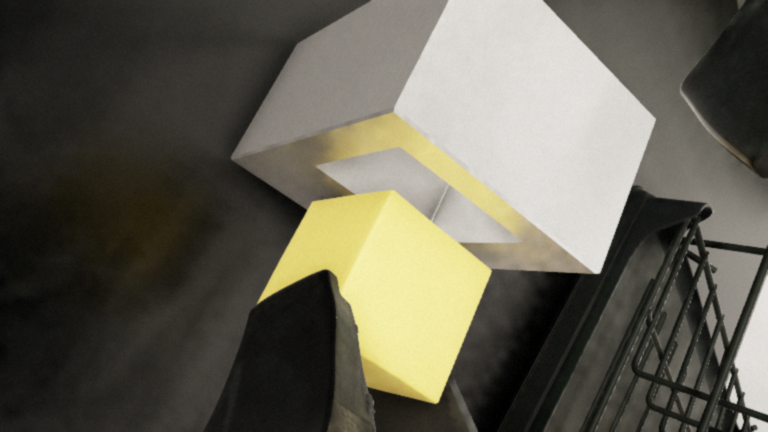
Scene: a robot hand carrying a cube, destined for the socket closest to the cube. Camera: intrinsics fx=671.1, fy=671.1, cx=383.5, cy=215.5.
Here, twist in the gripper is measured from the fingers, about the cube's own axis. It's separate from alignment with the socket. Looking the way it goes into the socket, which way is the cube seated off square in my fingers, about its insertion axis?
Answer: Counterclockwise

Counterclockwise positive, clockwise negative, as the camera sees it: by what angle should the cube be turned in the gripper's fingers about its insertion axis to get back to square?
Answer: -10°

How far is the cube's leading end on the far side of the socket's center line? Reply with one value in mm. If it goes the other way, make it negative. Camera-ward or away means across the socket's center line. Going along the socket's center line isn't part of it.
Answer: 13.5

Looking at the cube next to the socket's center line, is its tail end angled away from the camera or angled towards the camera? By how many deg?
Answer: 4° towards

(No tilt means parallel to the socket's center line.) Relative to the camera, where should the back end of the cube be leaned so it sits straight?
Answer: Away from the camera

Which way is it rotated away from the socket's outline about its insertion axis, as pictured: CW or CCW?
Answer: CW

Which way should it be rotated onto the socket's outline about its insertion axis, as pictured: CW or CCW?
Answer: CCW

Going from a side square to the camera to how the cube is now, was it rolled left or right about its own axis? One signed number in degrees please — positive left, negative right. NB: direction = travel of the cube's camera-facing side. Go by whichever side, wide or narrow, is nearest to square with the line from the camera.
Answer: -33

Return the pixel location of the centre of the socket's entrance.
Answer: [414, 202]

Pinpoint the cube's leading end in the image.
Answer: [400, 233]

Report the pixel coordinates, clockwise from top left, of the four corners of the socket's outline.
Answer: [313, 165], [400, 146], [525, 242], [424, 242]

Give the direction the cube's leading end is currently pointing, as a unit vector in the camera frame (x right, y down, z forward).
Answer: [0.41, -0.84, 0.36]

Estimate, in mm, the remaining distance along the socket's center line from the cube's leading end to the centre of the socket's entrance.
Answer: 4.1 mm

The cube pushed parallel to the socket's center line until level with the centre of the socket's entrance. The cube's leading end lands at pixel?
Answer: [407, 219]

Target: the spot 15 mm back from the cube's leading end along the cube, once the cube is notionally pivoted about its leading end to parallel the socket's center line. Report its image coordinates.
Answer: [374, 288]

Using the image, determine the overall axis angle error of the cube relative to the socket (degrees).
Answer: 4
